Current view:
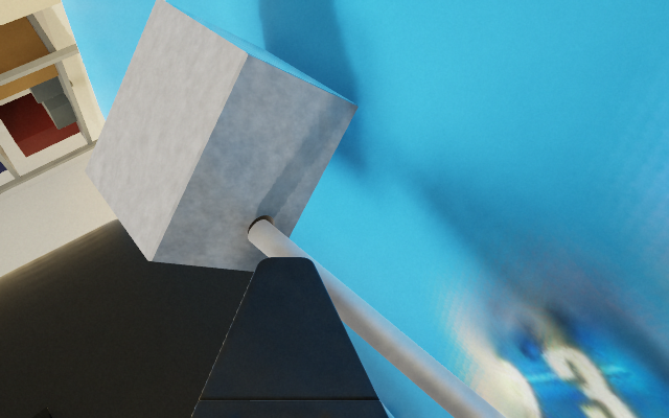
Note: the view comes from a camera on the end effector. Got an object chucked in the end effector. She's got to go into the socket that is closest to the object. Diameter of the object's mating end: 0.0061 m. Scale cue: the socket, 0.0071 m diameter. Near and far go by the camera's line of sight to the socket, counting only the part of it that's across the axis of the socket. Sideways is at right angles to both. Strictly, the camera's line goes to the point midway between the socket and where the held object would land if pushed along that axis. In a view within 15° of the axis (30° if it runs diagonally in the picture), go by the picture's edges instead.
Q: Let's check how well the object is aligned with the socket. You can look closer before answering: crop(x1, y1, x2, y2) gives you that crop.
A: crop(210, 160, 380, 330)
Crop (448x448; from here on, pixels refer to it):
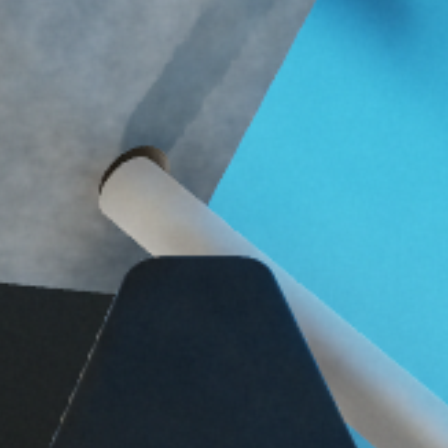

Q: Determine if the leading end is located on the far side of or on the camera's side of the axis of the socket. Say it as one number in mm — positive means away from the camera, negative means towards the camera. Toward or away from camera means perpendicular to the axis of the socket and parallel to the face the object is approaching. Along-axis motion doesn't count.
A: -1.6

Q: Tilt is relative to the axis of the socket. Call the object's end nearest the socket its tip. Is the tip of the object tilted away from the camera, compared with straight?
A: No
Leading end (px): [123, 183]
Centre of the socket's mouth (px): [134, 180]
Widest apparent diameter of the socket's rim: 81 px
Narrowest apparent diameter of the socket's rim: 56 px
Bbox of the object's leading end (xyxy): [96, 154, 150, 211]
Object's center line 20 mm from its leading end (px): [288, 323]
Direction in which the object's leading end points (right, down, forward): [-0.72, -0.55, 0.43]
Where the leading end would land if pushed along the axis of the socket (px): [118, 178]
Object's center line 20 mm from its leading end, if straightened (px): [255, 316]
